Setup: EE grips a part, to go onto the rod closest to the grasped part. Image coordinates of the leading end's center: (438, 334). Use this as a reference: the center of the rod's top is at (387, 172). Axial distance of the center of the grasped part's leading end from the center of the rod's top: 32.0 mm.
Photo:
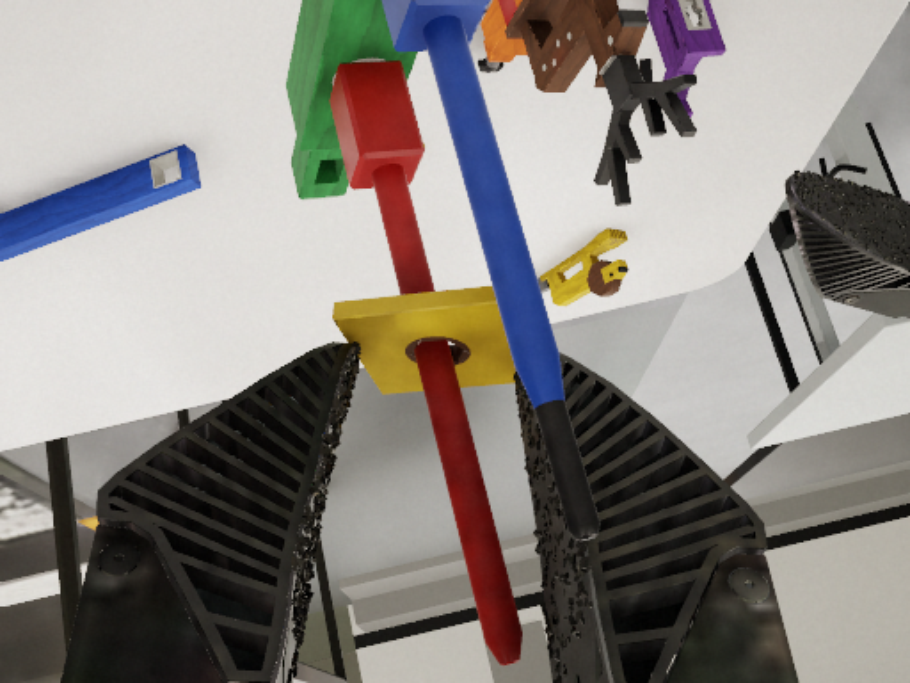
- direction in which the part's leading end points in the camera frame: [0.02, -0.88, 0.48]
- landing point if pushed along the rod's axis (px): (396, 171)
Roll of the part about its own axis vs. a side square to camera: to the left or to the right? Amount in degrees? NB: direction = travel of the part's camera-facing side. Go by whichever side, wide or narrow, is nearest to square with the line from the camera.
15° left
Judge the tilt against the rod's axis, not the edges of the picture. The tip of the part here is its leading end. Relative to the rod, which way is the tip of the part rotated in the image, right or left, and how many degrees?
Right, 14 degrees
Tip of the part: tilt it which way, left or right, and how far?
14° to the left
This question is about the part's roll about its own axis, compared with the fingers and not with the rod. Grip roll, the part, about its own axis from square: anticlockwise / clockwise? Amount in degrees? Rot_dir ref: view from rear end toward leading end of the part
19° anticlockwise
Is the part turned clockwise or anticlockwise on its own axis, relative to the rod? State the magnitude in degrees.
27° anticlockwise
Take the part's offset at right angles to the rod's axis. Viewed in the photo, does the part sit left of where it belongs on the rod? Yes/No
No
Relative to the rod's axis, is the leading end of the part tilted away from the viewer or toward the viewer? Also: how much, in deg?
11° away
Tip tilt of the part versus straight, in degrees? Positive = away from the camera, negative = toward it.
+11°
